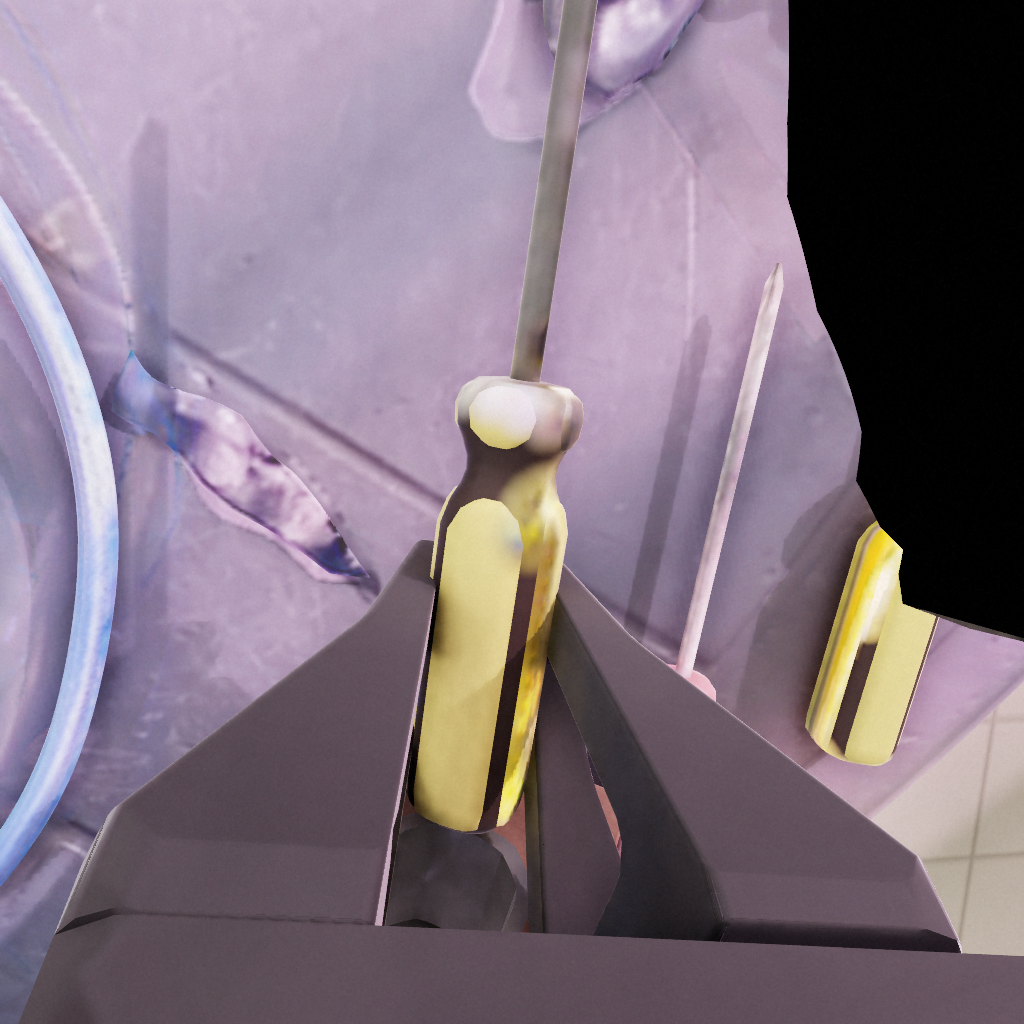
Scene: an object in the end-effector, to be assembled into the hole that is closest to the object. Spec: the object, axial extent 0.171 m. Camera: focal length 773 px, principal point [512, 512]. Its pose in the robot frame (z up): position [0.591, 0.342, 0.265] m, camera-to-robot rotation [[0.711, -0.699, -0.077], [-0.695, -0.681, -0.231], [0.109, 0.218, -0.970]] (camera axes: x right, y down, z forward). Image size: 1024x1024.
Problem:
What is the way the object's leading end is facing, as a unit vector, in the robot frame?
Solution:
[-0.79, -0.61, -0.04]

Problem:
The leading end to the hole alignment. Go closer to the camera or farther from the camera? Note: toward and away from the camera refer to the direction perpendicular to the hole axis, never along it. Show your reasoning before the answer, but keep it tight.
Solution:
Leading end at [461, 812], hole at [444, 887]
Gap along the axis ≈ 11.1 mm
Pushed straight in, it lands at [448, 856]
Its miss has a component of 30.8 px farther from the camera
Scale that way ≈ 5.87 px/mm
Offset = 30.8 / 5.87 = 5.2 mm
So: closer

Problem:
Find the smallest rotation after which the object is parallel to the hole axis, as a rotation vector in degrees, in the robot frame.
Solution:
[11, -14, -2]

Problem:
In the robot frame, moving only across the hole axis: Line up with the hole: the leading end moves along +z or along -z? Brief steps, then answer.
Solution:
Move right ≈ 0.6 mm, along [0.50, -0.84, 0.20]
Move farther from the camera ≈ -5.2 mm, along [0.39, 0.01, -0.92]
z: 0.6 × 0.2 + -5.2 × -0.92 = 4.9 mm
So: +z

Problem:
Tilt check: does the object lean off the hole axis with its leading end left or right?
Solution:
right

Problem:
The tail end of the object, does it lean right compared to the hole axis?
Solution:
no

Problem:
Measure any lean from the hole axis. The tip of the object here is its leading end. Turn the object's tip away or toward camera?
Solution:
away

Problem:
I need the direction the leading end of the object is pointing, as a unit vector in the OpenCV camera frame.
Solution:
[-0.14, 0.96, 0.24]

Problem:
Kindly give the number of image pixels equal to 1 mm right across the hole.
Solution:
6.6

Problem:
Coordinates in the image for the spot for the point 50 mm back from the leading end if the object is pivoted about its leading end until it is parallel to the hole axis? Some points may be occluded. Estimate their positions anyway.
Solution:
[535, 541]
